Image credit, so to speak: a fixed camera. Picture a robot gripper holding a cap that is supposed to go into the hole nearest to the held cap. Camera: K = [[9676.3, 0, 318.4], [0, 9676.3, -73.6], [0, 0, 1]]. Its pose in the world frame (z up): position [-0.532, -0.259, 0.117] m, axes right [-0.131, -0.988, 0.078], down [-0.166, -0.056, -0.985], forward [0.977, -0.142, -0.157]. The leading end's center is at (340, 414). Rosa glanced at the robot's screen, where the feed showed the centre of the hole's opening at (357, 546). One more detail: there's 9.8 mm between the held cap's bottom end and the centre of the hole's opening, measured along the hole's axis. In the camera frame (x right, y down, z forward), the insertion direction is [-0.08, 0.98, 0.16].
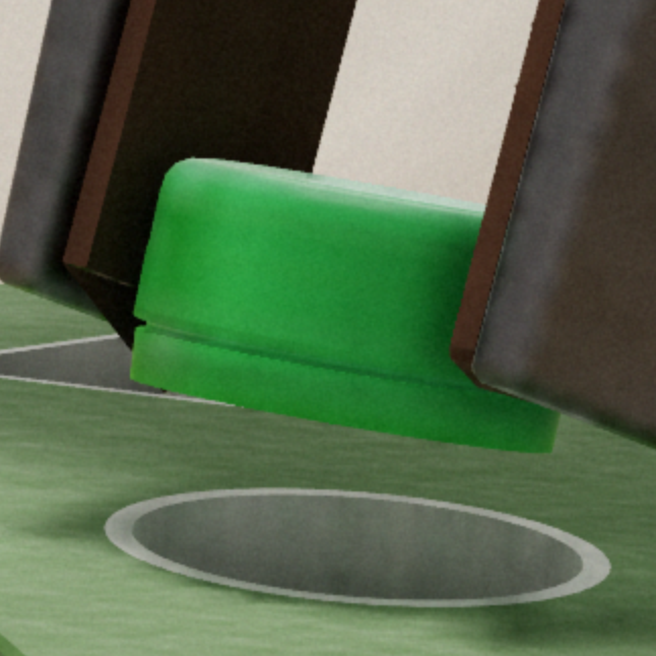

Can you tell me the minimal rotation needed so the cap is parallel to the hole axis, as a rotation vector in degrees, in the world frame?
[-7, -8, 0]

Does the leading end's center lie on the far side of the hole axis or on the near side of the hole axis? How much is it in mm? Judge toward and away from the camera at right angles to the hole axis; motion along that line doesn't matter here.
3.5 mm to the near side

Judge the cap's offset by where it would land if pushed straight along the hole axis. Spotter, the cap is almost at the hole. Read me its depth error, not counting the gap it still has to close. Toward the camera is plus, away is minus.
+3.5 mm

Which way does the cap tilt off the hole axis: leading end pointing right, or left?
left

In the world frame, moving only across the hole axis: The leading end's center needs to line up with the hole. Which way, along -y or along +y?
-y

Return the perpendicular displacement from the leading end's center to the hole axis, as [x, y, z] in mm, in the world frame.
[3.2, -2.4, 0.0]

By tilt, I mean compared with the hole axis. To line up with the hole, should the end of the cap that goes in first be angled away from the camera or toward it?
away

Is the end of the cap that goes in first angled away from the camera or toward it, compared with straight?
toward

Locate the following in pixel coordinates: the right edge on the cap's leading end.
(553, 452)

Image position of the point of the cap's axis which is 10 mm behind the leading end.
(366, 269)

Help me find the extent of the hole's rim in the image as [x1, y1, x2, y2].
[131, 494, 583, 600]

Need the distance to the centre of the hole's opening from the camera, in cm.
66.1 cm

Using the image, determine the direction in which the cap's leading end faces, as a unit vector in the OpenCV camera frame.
[-0.17, 0.98, 0.00]

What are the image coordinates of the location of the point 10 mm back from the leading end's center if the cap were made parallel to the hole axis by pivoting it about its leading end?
(352, 269)
